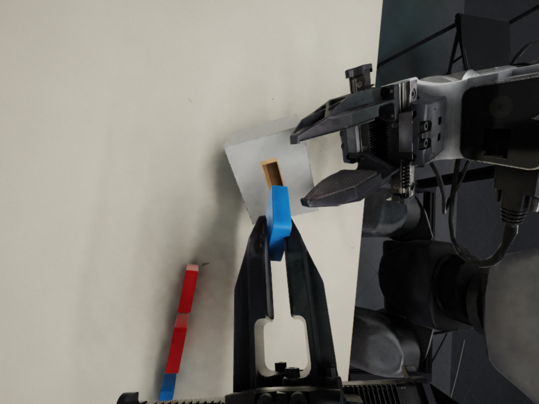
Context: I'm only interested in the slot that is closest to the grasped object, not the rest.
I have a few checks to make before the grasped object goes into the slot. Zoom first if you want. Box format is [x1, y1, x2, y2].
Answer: [200, 160, 330, 290]
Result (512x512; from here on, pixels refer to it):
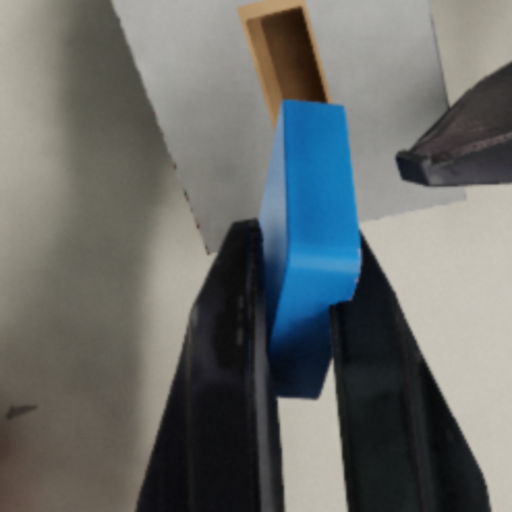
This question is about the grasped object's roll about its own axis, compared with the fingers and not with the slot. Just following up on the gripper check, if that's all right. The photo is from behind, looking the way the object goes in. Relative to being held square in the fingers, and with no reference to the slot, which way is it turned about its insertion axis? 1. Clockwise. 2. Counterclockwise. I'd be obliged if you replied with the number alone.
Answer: 1
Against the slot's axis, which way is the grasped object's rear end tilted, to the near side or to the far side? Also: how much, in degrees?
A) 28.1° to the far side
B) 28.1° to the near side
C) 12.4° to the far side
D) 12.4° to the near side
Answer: C
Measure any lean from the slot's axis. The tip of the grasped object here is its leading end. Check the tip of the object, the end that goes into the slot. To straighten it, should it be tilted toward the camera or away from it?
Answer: Away from it
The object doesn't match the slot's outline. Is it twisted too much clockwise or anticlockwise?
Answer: clockwise
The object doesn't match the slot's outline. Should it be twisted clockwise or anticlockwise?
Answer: anticlockwise
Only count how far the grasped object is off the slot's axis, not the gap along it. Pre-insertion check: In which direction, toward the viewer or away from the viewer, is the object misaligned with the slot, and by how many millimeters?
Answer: Away from the viewer, 2 mm
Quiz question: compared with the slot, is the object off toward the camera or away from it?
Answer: Away from it
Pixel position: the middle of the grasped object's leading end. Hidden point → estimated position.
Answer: [296, 172]
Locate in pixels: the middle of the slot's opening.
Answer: [297, 96]
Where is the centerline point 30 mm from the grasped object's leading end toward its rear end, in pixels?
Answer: [303, 327]
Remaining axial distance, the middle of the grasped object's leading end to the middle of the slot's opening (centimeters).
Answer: 2.3 cm
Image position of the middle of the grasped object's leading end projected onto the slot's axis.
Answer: [298, 160]
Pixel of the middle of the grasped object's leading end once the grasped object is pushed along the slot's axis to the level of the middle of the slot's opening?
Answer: [295, 107]
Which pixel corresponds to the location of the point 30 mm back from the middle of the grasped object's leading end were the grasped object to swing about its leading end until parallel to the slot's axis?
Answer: [299, 293]
